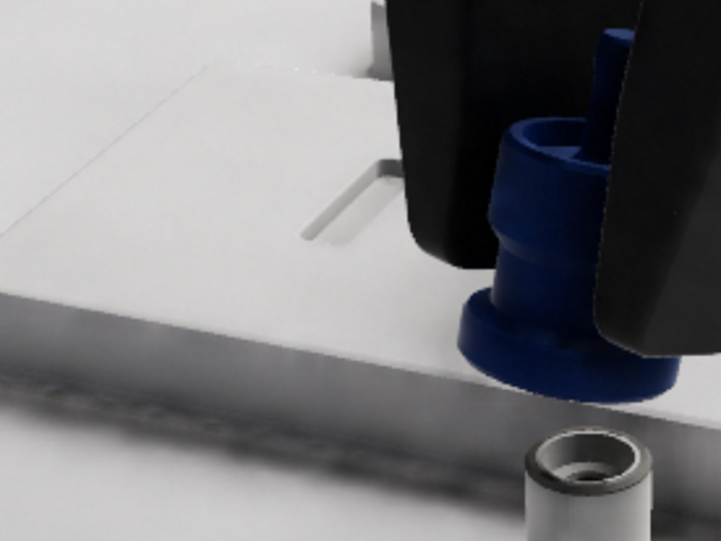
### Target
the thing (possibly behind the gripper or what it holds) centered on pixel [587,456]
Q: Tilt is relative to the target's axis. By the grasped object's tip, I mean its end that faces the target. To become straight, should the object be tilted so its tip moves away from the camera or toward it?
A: It should be tilted so its tip moves away from the camera.
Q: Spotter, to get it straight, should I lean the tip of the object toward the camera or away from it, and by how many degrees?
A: Away from the camera, 11°
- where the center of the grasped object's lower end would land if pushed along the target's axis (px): (566, 462)
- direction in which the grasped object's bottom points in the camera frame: [-0.12, 0.93, 0.36]
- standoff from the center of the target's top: 7 mm
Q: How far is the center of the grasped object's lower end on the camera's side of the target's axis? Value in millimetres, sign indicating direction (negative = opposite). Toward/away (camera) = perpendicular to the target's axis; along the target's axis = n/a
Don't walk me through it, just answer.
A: 1
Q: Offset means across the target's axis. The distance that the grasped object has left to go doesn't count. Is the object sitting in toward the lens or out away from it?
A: in
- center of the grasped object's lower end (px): (564, 366)
